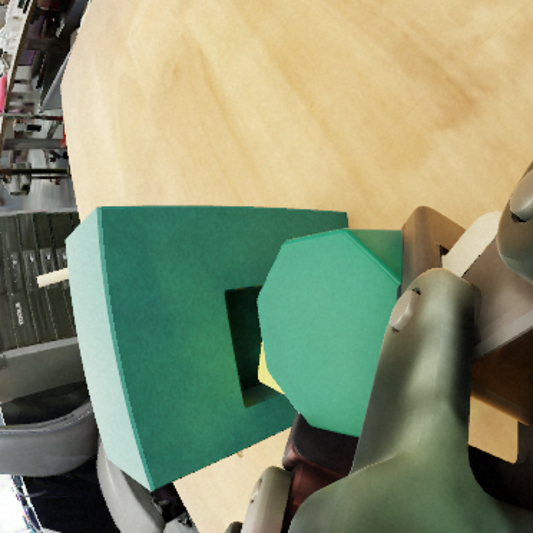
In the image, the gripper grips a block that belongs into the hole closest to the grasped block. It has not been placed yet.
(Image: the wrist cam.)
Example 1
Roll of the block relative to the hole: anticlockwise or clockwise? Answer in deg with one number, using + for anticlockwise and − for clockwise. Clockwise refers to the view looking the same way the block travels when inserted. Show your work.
Across its leading end, its midline runs from [316, 283] to [325, 357]
Matched to the hole, that would run from [316, 283] to [325, 357]
So it's rolled about 0°
Final answer: 0
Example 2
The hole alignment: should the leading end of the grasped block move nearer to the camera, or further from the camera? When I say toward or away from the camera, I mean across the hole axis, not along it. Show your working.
Leading end at [320, 320], hole at [278, 338]
Gap along the axis ≈ 39.0 mm
Pushed straight in, it lands at [229, 326]
Its miss has a component of 48.2 px nearer to the camera
Scale that way ≈ 2.37 px/mm
Offset = 48.2 / 2.37 = 20.3 mm
Final answer: Further
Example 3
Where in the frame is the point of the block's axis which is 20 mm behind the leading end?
[388, 320]
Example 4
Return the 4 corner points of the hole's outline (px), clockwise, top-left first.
[223, 290], [308, 278], [323, 377], [244, 408]
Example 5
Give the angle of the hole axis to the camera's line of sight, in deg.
41 deg
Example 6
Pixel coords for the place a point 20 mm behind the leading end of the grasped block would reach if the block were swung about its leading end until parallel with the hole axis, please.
[389, 316]
